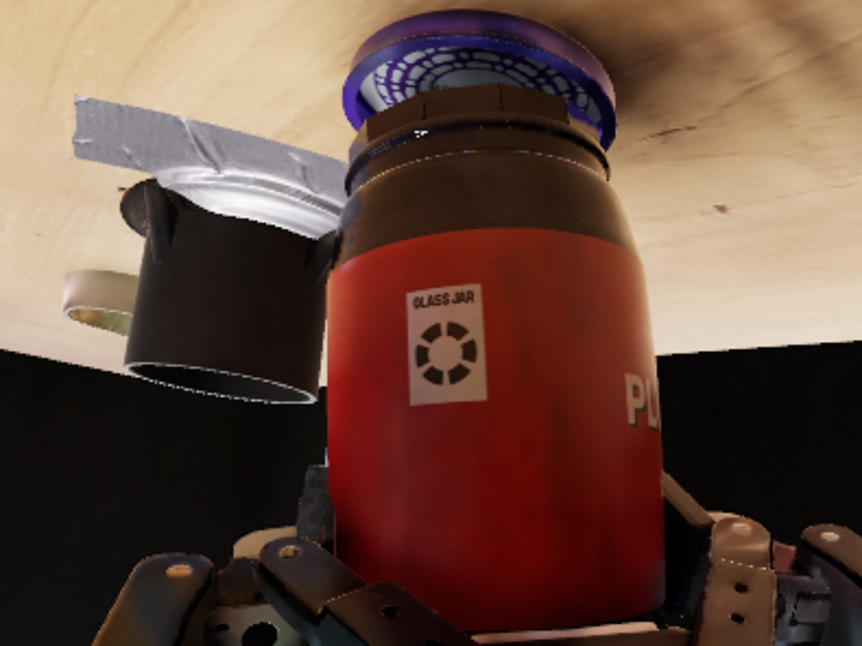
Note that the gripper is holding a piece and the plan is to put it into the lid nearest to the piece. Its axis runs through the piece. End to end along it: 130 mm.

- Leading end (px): (474, 147)
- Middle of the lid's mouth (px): (478, 120)
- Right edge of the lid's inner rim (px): (600, 138)
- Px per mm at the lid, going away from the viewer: 2.1
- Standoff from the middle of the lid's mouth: 7.5 mm
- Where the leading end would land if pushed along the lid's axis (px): (476, 121)
